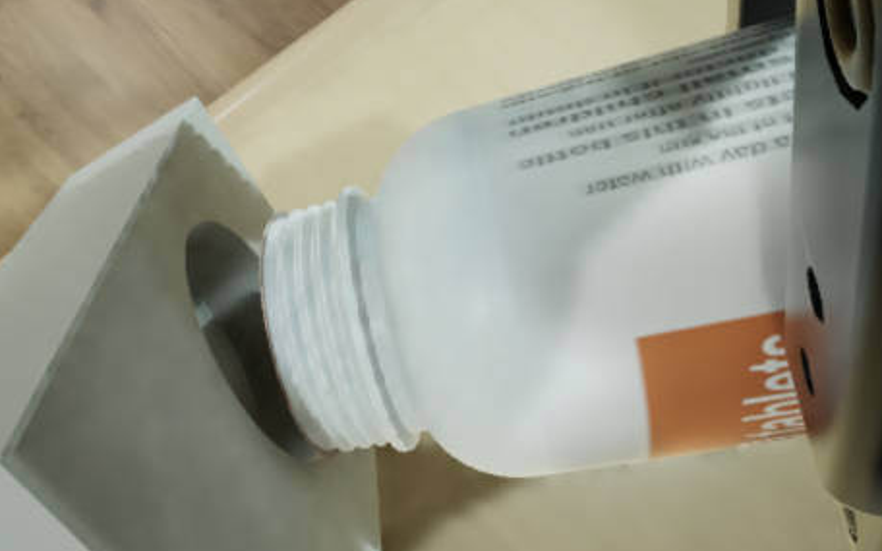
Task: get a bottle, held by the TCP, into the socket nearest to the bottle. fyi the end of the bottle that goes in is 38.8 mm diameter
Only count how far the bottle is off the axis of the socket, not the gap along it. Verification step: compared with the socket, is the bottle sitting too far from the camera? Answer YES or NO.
NO

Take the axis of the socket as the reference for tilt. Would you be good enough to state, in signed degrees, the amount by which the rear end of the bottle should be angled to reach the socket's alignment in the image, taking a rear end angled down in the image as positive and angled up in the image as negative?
-14°

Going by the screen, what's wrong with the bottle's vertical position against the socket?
It's low

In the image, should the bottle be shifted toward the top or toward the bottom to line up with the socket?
Toward the top

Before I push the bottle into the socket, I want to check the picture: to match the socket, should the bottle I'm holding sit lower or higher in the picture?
higher
